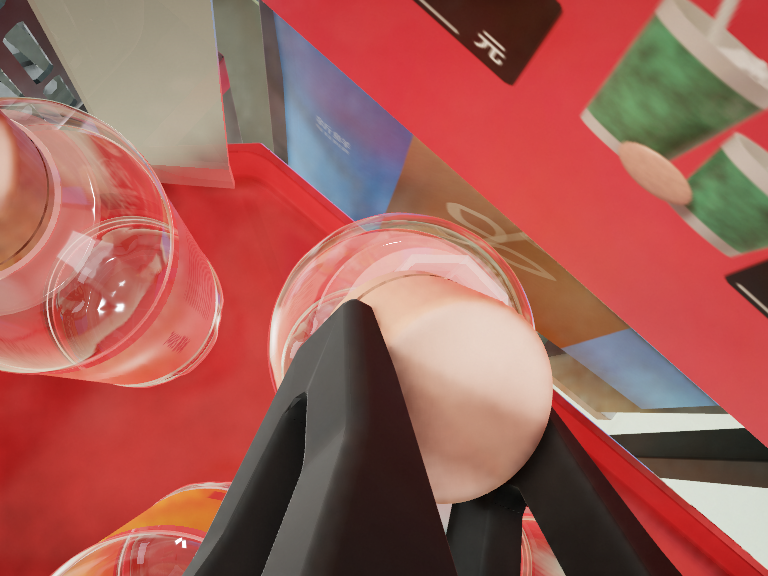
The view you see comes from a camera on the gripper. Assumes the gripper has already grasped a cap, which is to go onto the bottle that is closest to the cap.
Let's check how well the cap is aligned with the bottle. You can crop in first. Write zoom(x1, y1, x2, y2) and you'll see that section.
zoom(170, 216, 530, 576)
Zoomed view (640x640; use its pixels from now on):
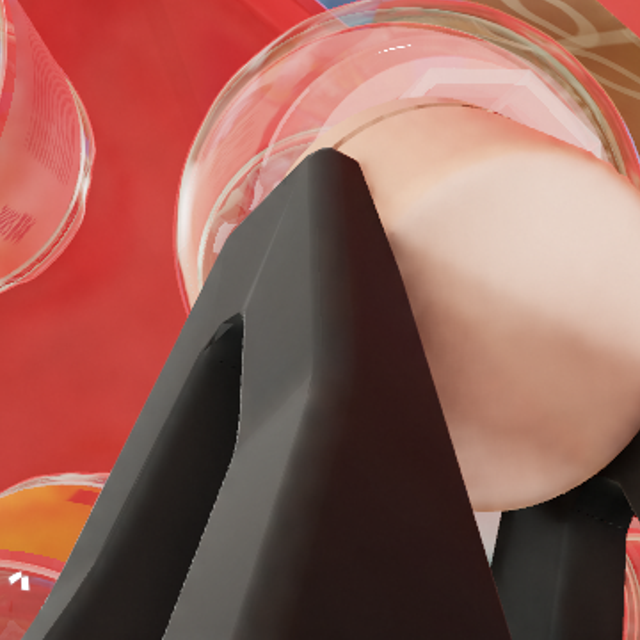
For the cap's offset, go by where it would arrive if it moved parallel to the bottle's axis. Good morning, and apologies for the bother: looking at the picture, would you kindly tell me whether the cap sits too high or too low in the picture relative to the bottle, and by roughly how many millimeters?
Too low, by 7.4 mm
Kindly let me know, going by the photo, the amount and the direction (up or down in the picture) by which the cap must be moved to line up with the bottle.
Up, 7.4 mm
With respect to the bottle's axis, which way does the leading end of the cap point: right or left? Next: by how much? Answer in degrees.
16° left
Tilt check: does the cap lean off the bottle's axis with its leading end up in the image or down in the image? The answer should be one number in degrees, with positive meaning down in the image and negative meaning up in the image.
-17
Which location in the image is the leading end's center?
(417, 267)
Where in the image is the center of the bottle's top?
(480, 189)
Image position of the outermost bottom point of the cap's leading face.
(398, 432)
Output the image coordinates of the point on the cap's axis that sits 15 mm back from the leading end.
(491, 315)
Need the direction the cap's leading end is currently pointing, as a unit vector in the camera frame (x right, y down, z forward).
[-0.36, -0.17, 0.92]
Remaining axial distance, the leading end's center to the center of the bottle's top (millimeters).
Unclear from nearly end-on: about 0 to 14 mm. A look from the side would settle it.
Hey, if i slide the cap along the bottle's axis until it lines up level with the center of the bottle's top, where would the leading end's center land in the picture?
(407, 271)
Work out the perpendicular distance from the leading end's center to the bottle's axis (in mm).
10.1
